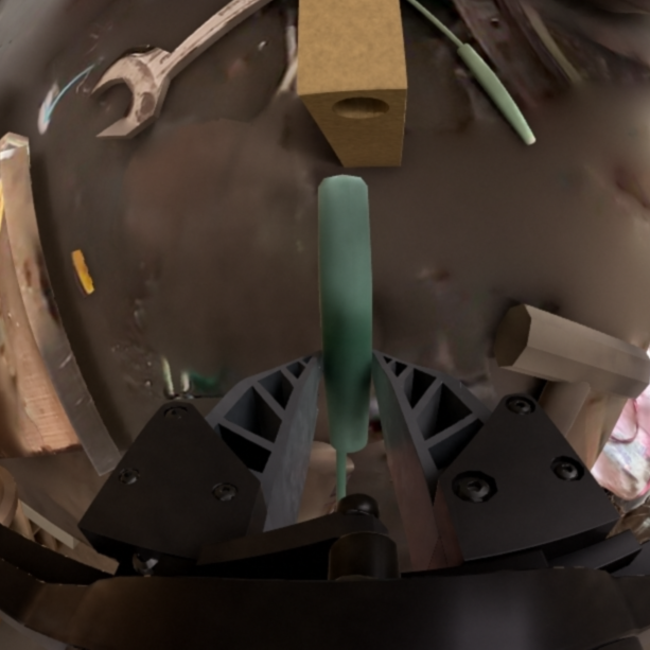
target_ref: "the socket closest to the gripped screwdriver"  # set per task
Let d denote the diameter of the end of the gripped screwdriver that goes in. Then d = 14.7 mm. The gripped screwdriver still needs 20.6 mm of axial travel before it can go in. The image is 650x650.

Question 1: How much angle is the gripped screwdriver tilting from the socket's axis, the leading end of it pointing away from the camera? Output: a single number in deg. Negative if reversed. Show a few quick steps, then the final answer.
If it were straight, the gripped screwdriver would be seen about 78° from end-on
It's seen about 87° from end-on
Its back end leans 87 - 78 = 9° farther from the camera, so its leading end points closer to the camera
Final answer: -9
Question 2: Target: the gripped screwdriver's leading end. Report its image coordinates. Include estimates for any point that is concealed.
(342, 174)
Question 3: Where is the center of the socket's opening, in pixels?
(360, 108)
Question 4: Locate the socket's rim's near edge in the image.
(361, 96)
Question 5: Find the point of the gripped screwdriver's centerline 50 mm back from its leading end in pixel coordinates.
(346, 338)
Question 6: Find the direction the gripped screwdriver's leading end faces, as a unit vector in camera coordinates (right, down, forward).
[-0.03, -0.94, -0.33]
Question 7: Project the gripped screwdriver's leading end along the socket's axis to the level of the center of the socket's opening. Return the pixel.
(341, 108)
